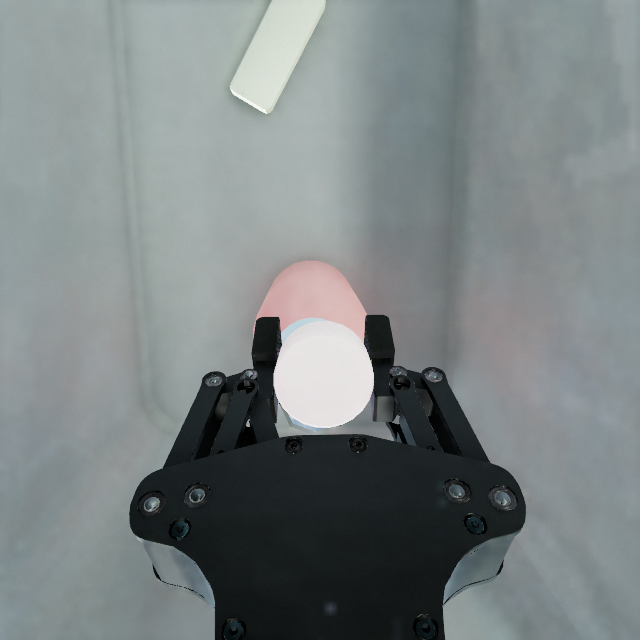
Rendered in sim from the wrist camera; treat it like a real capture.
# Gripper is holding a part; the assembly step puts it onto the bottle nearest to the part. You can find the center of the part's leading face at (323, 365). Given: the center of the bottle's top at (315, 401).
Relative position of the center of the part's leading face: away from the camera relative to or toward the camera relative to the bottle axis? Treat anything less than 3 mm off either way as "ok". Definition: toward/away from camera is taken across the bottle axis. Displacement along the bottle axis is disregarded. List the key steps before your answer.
Leading end at (323, 365), bottle at (315, 401)
Gap along the axis ≈ 4.1 mm
Pushed straight on, it lands at (322, 362)
Its miss has a component of 39.0 px toward the camera
Scale that way ≈ 2.83 px/mm
Offset = 39.0 / 2.83 = 13.8 mm
So: Toward
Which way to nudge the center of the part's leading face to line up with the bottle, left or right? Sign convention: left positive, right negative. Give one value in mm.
+3.6
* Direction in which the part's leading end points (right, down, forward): [0.00, -0.20, 0.98]
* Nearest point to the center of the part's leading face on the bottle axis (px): (315, 406)
